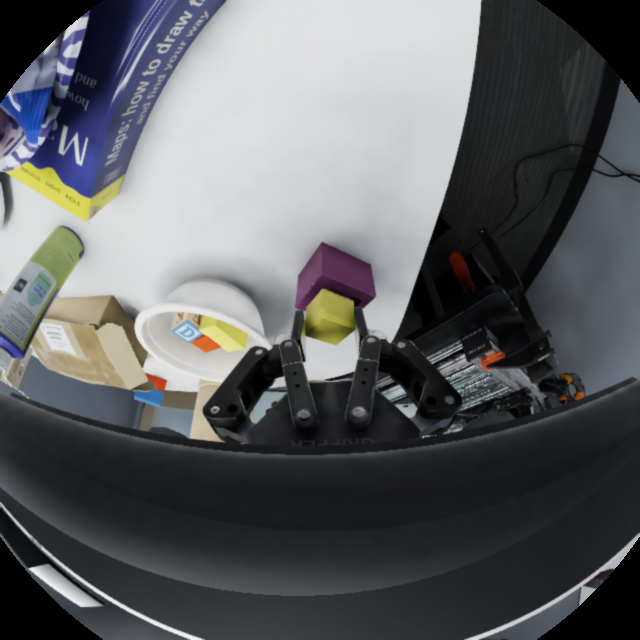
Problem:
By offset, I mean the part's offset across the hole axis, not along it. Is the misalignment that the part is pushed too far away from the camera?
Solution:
No
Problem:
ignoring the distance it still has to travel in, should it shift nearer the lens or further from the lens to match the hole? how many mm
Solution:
further from the lens, 10 mm
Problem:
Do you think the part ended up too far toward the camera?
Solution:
Yes
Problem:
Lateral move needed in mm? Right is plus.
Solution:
7 mm
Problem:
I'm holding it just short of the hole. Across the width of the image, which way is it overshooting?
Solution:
To the left.
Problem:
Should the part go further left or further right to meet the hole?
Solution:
right
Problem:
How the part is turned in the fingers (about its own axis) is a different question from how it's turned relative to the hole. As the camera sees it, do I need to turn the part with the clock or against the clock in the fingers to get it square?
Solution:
against
